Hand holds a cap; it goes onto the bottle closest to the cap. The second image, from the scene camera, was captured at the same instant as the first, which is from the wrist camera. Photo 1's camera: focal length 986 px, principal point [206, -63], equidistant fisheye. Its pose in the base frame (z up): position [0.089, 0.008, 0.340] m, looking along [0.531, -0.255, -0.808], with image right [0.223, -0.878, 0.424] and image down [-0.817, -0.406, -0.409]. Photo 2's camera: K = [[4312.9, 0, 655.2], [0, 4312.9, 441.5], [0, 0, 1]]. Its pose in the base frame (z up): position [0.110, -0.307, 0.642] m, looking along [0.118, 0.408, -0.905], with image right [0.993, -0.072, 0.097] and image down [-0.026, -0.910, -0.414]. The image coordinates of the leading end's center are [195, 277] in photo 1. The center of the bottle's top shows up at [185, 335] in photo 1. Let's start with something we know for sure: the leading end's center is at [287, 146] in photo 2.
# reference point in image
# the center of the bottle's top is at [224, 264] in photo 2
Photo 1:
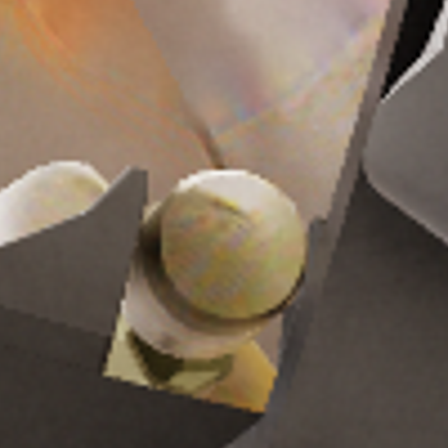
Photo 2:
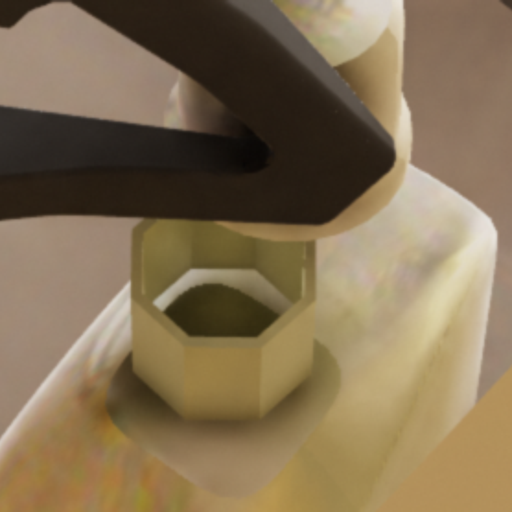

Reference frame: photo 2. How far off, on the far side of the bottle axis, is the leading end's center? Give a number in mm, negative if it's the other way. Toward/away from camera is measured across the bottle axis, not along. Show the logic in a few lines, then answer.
Photo 2: leading end at [287, 146], bottle at [224, 264]
Photo 1: leading end at [195, 277], bottle at [185, 335]
Let g be the gap along the axis, d the offset away from photo 2's camera, and s the offset to the right in photo 2
s ≈ 7.3 mm
In photo 2 it looks 14.5 mm out along the axis: 0.45 g + 0.89 d - 0.01 s = 14.5
In photo 1 it looks 3.2 mm out along the axis: 0.41 g - 0.81 d + 0.41 s = 3.2
Solving: g = 16.4 mm, d = 8.1 mm
Final answer: +8.1

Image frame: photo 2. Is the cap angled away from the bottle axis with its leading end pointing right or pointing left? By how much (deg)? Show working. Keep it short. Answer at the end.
Leading end at [287, 146]
20 mm back along its center line: [292, 35]
If it were straight, that would be at [290, 65]
The difference has a component of 1.0 px right
At about 8.56 px/mm, that's 1.0 / 8.56 = 0.1 mm
Its back end leans asin(0.1 / 20) = 0° that way
Final answer: 0°

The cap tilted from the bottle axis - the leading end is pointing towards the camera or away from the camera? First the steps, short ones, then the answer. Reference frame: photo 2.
If it were straight, the cap would be seen about 28° from end-on
It's seen about 41° from end-on
Its back end leans 41 - 28 = 13° away from the camera, so its leading end points towards the camera
Final answer: Towards

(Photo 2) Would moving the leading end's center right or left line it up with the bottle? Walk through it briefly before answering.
Leading end at [287, 146], bottle at [224, 264]
Gap along the axis ≈ 16.5 mm
Pushed straight on, it lands at [284, 209]
Its miss has a component of 59.0 px right
Scale that way ≈ 8.08 px/mm
Offset = 59.0 / 8.08 = 7.3 mm
Final answer: Left
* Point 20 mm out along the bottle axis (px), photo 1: [231, 329]
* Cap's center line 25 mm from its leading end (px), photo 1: [231, 247]
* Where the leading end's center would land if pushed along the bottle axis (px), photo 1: [159, 286]

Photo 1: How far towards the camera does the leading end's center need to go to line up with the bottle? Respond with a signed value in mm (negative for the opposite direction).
-3.2

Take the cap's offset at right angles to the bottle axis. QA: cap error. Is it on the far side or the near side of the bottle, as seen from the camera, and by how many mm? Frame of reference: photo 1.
Near side, 3.2 mm
